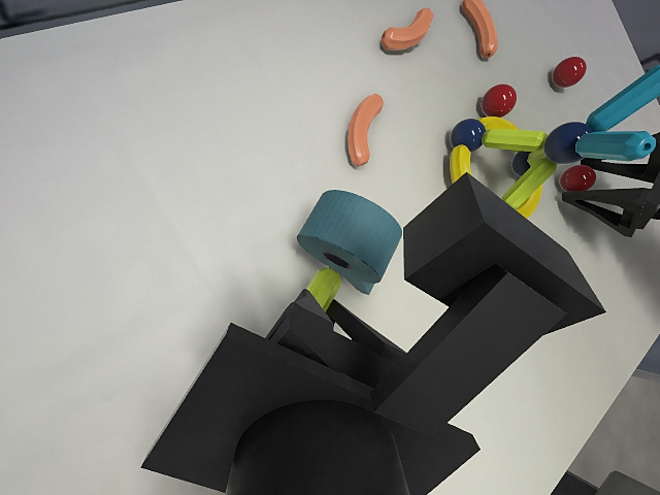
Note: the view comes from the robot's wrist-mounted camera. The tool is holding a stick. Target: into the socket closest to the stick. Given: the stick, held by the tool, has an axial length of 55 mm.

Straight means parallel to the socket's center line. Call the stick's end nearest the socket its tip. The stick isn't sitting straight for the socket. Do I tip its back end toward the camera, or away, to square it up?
Toward
